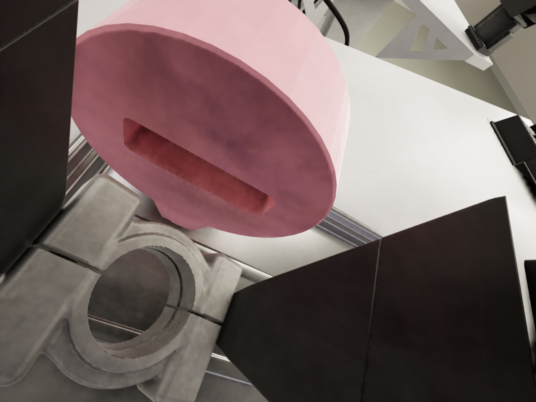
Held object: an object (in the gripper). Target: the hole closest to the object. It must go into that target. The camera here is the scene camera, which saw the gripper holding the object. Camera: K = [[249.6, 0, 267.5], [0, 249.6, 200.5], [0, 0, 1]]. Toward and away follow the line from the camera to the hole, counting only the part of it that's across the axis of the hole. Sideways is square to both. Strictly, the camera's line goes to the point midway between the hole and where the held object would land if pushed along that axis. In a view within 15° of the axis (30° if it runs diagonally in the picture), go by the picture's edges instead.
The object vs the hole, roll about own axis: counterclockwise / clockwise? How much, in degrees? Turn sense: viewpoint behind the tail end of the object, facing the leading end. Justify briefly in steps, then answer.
Across its leading end, its midline runs from [94, 174] to [232, 263]
Matched to the hole, that would run from [91, 187] to [247, 261]
So it's rolled about 23° clockwise
So: Clockwise, 23°

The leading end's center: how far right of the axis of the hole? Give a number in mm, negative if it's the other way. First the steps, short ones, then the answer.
Leading end at [176, 227], hole at [201, 174]
Gap along the axis ≈ 19.5 mm
Pushed straight in, it lands at [204, 175]
Its miss has a component of 3.4 px right
Scale that way ≈ 3.17 px/mm
Offset = 3.4 / 3.17 = 1.1 mm
So: +1.1

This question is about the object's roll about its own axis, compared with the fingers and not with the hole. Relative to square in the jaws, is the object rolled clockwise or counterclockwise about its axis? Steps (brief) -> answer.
Across its leading end, its midline runs from [94, 174] to [232, 263]
Square in the fingers, that would run from [90, 180] to [241, 263]
So it's rolled about 13° clockwise
So: Clockwise

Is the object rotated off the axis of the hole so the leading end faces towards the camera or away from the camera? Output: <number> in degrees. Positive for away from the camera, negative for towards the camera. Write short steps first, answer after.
If it were straight, the object would be seen about 73° from end-on
It's seen about 72° from end-on
Its tail end leans 73 - 72 = 1° towards the camera, so its leading end points away from the camera
So: +1
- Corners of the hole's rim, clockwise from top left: [122, 114], [279, 201], [257, 217], [124, 148]
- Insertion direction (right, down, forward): [0.29, -0.81, 0.51]
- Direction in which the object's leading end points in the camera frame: [0.29, -0.80, 0.52]
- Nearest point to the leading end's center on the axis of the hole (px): [172, 225]
